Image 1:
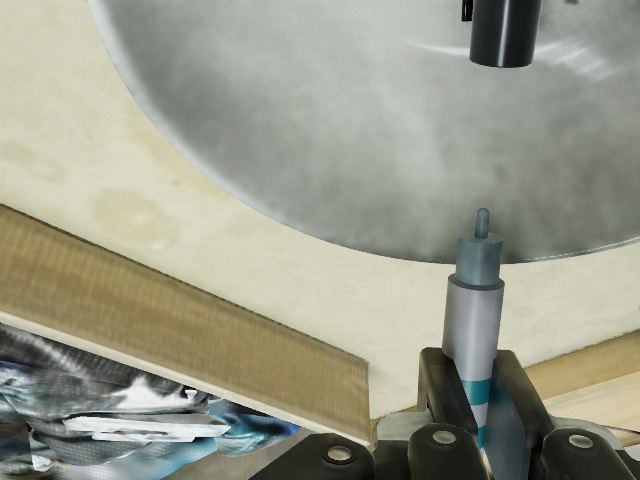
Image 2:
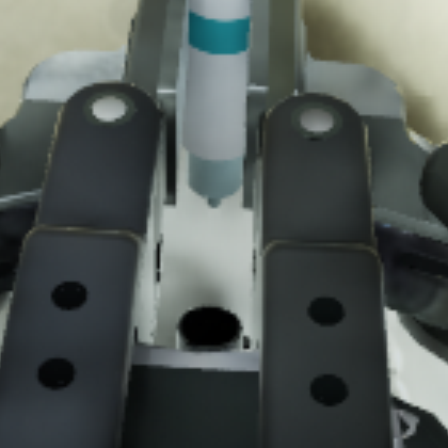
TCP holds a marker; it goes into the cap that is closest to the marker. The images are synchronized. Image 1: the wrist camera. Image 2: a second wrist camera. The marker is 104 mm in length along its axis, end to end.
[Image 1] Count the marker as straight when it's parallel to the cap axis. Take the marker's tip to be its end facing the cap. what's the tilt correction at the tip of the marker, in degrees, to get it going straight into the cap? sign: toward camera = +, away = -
+9.6°
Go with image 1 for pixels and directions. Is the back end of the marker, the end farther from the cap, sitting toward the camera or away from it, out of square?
Toward the camera
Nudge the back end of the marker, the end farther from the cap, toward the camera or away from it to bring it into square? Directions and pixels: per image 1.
Away from it
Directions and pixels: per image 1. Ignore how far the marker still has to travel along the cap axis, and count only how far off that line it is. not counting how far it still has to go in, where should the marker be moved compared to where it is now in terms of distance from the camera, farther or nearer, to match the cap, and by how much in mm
farther, 3 mm
